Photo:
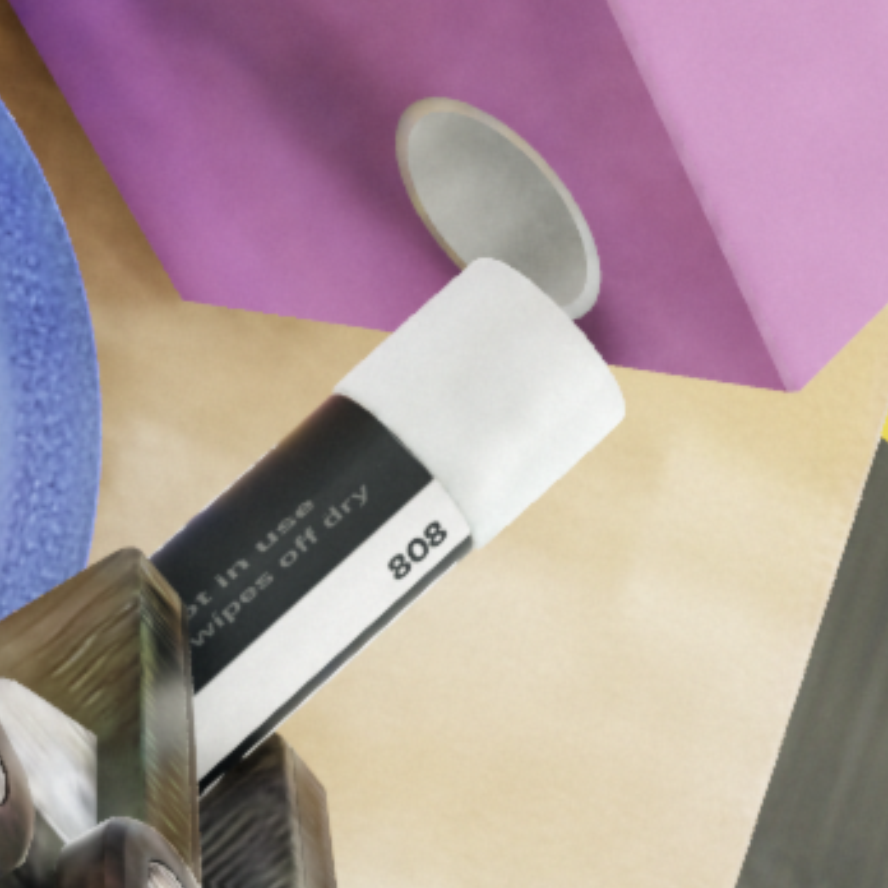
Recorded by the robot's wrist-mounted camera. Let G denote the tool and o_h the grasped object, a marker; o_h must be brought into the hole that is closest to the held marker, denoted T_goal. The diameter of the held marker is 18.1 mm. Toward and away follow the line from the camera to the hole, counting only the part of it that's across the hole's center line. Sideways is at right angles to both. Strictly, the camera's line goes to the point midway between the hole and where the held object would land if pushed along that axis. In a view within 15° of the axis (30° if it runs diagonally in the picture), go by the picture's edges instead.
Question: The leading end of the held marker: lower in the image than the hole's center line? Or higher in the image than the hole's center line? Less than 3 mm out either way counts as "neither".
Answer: lower
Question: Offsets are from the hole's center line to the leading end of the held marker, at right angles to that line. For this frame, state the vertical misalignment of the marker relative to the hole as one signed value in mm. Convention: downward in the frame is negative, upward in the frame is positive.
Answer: -11.0 mm
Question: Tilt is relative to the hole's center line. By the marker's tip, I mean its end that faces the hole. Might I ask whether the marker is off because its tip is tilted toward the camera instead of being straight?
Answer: Yes
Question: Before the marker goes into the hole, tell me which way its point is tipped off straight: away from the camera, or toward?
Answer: Toward
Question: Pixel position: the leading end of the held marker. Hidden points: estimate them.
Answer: [550, 338]
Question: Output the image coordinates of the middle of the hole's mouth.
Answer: [495, 211]
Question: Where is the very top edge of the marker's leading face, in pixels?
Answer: [478, 257]
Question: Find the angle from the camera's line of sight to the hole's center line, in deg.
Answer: 60°
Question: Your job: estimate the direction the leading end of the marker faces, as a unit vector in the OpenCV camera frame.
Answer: [0.73, -0.65, 0.21]
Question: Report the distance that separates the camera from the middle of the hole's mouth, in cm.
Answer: 19.6 cm
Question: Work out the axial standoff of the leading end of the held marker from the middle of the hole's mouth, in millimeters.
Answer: 2.9 mm
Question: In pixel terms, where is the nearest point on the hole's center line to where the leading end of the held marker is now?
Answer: [472, 231]
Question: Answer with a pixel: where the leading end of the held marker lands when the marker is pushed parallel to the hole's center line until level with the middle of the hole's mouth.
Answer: [572, 318]
